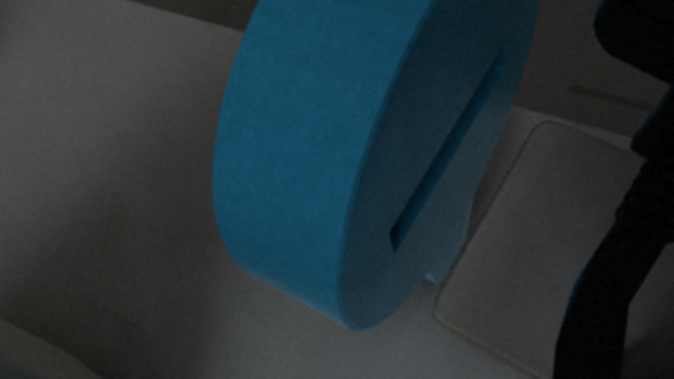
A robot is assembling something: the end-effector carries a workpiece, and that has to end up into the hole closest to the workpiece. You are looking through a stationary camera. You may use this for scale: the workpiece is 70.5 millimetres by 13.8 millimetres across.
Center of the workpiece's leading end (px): (482, 216)
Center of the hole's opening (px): (452, 143)
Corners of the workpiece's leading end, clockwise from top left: (539, 117), (527, 138), (425, 316), (430, 307)
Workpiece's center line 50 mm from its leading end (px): (657, 302)
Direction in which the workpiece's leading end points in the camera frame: [-0.82, -0.47, 0.34]
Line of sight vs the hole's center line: 76°
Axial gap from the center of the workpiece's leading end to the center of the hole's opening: 14 mm
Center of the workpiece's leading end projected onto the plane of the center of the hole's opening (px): (439, 199)
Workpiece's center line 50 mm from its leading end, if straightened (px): (670, 292)
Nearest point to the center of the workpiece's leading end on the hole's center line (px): (499, 159)
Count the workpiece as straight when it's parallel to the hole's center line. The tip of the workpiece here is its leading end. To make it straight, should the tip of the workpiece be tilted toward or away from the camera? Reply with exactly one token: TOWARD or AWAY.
AWAY
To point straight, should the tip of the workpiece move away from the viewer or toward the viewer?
away
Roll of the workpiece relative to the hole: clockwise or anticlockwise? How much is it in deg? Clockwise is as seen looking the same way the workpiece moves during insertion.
Anticlockwise, 2°
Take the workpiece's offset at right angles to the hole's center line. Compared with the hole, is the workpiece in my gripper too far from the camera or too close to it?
It's too far from the camera.
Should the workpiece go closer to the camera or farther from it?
Closer
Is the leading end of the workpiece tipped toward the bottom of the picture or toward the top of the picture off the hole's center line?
Up
